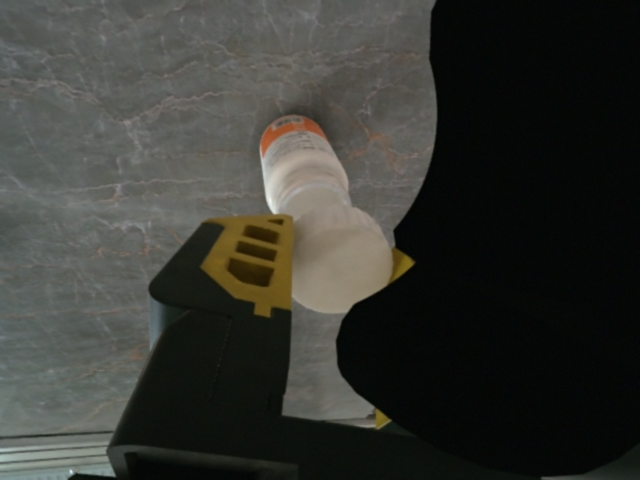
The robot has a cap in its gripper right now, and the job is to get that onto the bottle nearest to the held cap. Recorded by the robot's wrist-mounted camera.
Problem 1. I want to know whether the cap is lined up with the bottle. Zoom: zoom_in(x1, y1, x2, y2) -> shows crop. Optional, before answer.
zoom_in(210, 160, 420, 370)
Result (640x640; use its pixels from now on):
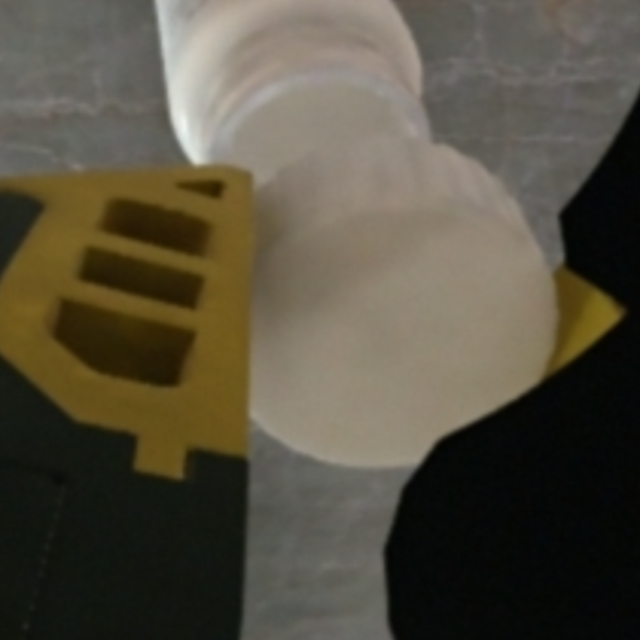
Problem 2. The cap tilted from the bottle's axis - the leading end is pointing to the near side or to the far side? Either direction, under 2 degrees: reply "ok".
Far side
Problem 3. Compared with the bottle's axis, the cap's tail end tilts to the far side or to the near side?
Near side
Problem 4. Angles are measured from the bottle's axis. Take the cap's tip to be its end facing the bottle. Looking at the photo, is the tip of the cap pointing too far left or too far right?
It's pointing too far right.
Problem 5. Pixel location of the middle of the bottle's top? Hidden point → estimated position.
x=322, y=171
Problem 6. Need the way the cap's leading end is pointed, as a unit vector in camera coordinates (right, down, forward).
[-0.08, -0.50, 0.86]
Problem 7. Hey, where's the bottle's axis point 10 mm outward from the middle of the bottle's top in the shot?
x=334, y=209
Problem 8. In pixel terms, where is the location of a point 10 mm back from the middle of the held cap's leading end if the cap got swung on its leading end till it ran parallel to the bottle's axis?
x=394, y=329
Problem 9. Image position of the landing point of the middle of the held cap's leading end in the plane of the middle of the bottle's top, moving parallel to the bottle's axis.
x=338, y=164
